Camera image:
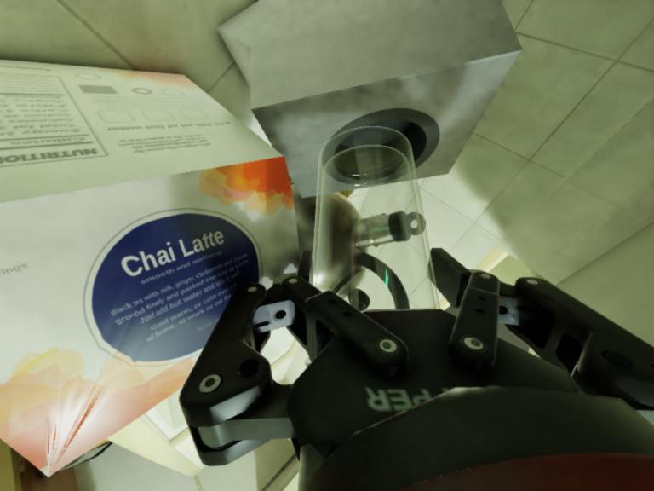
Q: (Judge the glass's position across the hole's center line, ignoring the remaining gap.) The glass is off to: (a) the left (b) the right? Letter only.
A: a

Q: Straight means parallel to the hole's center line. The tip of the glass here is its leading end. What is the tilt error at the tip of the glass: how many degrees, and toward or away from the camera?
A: 4° toward the camera

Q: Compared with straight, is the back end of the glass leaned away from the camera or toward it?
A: Away from the camera

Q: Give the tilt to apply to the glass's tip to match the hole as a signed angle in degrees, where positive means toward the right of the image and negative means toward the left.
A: -5°

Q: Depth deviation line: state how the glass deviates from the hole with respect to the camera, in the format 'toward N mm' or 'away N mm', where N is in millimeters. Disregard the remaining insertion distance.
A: toward 16.3 mm

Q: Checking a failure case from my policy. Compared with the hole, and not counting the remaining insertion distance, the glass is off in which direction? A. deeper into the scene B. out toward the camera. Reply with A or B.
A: B
